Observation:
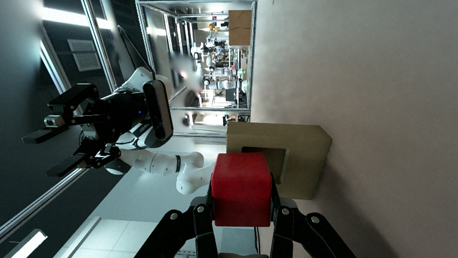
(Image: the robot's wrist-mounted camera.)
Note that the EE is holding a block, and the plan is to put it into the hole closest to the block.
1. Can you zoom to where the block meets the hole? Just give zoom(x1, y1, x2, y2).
zoom(120, 98, 280, 258)
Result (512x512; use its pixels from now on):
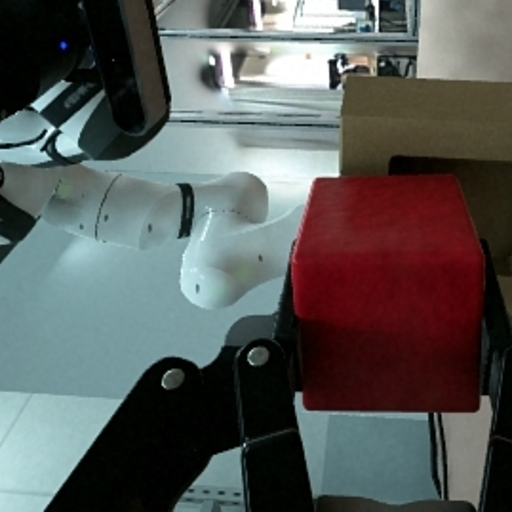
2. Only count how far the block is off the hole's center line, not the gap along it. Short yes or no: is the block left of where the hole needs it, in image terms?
Yes
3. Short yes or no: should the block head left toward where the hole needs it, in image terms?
No
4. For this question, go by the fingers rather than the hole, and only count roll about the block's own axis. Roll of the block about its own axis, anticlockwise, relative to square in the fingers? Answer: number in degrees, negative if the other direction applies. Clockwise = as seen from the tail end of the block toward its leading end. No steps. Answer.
1
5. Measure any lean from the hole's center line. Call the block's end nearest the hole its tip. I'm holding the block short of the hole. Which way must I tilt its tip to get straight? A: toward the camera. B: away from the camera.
A
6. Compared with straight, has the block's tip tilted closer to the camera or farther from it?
Farther from the camera.
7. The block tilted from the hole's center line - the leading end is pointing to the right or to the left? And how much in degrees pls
2° left
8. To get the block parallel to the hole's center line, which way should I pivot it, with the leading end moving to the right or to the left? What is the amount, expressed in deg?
2° right
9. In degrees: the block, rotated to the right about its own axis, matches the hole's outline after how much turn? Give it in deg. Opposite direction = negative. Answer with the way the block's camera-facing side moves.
4
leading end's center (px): [386, 238]
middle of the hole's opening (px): [456, 219]
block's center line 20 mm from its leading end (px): [387, 272]
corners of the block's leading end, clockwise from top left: [313, 175], [456, 172], [454, 298], [321, 298]
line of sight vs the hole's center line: 40°
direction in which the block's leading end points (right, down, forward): [0.05, -0.27, 0.96]
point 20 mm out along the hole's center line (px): [464, 259]
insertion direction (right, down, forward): [0.07, -0.45, 0.89]
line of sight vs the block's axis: 31°
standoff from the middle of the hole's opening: 9.8 mm
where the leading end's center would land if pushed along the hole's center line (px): [386, 219]
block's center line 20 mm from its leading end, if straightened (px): [385, 282]
